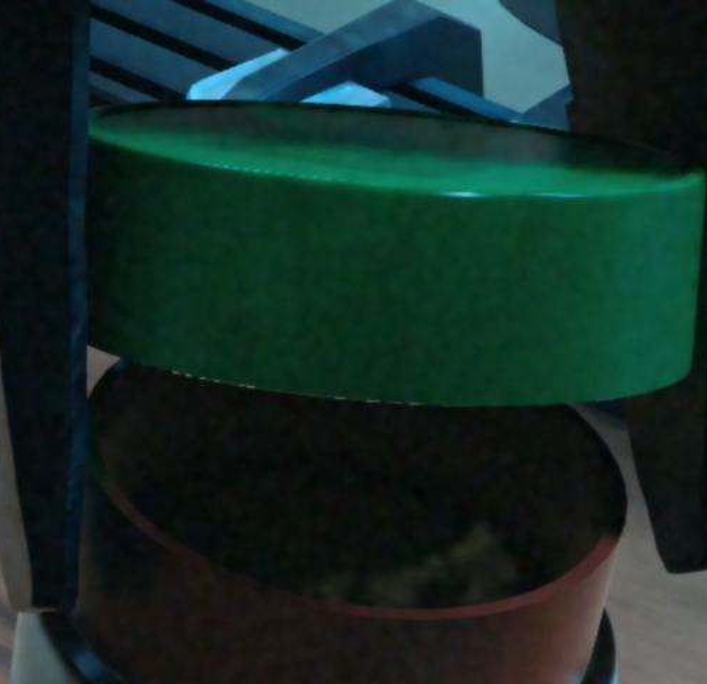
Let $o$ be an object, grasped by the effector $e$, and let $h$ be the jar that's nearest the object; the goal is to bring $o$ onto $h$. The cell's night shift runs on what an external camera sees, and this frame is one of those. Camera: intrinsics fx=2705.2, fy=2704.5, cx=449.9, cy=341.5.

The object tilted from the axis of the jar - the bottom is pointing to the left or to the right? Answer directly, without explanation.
Right
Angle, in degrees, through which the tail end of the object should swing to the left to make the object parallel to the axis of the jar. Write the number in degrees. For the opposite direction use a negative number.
-6.5
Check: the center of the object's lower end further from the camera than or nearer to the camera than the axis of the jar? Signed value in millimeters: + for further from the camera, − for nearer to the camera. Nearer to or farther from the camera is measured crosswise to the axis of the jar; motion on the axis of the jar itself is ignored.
2.3
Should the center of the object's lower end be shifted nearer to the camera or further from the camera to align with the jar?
Nearer
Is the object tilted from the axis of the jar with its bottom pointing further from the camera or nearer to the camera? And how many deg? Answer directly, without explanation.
18.3° nearer
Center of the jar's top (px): (358, 453)
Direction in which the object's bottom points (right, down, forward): [-0.09, 0.98, 0.19]
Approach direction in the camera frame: [-0.18, 0.85, 0.49]
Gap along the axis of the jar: 13.4 mm
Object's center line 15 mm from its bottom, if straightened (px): (397, 209)
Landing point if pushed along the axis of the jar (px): (351, 440)
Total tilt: 19.4°
